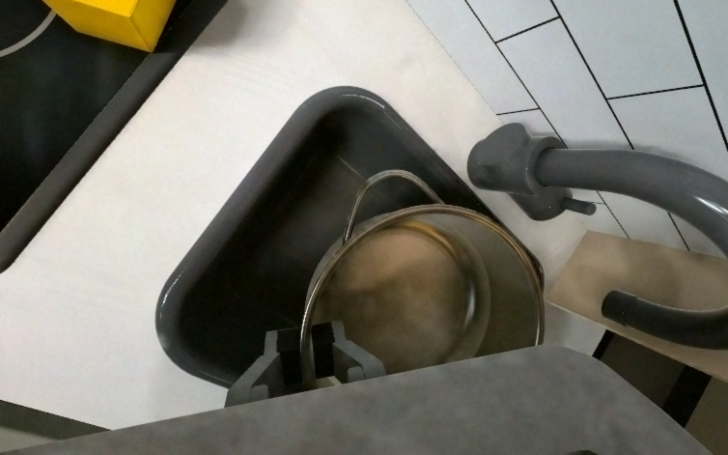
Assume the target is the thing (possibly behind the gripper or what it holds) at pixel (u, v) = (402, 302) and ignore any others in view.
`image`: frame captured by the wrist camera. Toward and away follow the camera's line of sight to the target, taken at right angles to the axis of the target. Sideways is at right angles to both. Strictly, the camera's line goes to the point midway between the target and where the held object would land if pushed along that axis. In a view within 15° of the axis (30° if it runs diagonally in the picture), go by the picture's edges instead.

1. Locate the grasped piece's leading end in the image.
[396, 302]

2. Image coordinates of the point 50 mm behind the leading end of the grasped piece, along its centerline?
[432, 334]

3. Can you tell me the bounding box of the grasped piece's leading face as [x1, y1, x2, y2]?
[317, 224, 467, 379]

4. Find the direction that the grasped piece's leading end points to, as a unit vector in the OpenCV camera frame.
[-0.25, -0.07, 0.97]

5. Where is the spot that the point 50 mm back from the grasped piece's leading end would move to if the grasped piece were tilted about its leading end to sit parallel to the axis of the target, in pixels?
[447, 343]

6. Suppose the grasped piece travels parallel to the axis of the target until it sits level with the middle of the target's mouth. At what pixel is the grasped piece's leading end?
[389, 296]

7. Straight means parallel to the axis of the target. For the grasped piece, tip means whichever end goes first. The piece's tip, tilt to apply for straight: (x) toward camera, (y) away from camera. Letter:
x

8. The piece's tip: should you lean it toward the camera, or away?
toward

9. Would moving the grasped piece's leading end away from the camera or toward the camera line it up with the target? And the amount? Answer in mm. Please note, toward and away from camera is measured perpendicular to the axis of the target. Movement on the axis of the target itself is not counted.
Away, 11.1 mm

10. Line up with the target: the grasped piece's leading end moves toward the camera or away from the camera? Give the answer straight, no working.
Away

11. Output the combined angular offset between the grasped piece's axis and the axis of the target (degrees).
12°
